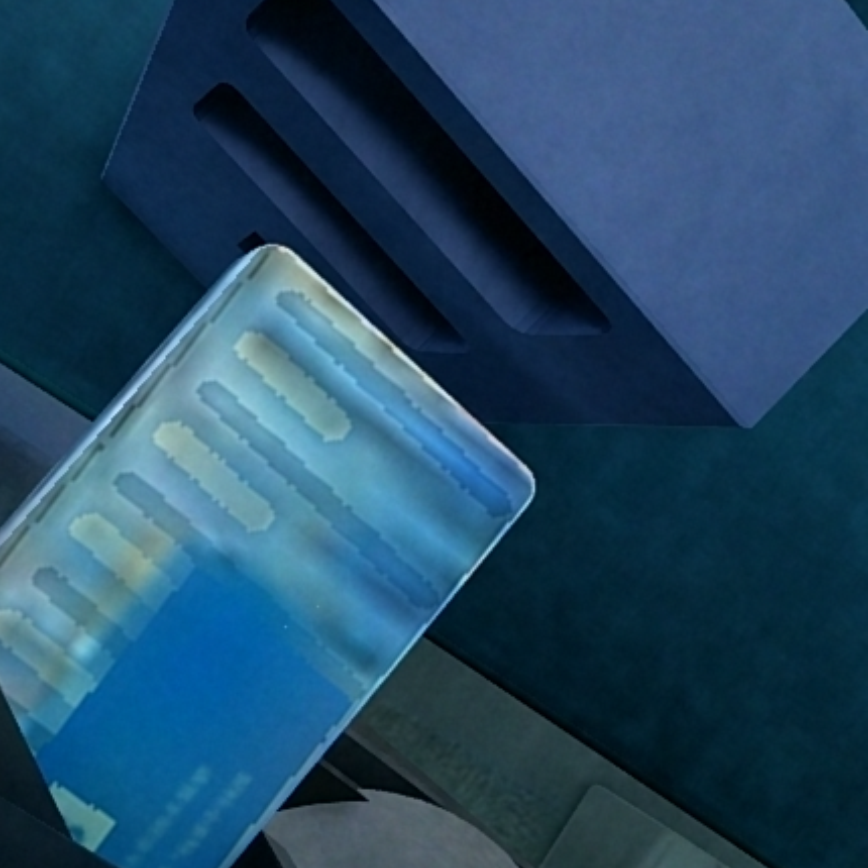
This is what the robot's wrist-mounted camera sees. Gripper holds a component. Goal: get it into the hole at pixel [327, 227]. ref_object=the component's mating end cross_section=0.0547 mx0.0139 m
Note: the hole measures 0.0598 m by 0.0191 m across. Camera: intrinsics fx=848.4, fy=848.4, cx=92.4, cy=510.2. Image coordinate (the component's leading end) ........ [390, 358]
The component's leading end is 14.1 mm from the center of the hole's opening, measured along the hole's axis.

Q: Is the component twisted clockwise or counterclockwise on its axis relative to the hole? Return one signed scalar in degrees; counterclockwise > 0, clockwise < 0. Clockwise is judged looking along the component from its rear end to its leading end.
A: 6
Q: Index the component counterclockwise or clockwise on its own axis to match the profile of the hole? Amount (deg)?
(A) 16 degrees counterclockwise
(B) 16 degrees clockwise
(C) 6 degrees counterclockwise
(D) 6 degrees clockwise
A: D
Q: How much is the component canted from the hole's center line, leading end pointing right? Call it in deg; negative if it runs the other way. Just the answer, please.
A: -3
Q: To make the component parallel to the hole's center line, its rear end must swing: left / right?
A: Left
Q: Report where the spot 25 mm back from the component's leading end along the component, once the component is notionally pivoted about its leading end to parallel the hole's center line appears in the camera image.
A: [273, 480]
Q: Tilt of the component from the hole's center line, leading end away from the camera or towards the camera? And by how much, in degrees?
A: 3 degrees away
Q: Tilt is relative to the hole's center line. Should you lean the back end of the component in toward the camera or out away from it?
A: away
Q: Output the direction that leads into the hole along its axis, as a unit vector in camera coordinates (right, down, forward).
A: [0.69, -0.72, -0.01]
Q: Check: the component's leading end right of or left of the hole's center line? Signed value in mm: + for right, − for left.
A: 21
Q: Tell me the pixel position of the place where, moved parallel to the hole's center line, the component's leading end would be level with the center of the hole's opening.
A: [456, 289]
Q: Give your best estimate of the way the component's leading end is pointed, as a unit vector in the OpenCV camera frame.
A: [0.65, -0.76, 0.04]
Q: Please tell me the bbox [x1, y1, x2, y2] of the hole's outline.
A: [192, 86, 468, 352]
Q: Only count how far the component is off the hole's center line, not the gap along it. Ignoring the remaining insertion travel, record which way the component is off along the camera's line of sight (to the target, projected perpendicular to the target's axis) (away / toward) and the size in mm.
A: Toward, 15 mm
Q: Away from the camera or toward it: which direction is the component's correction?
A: Away from the camera.
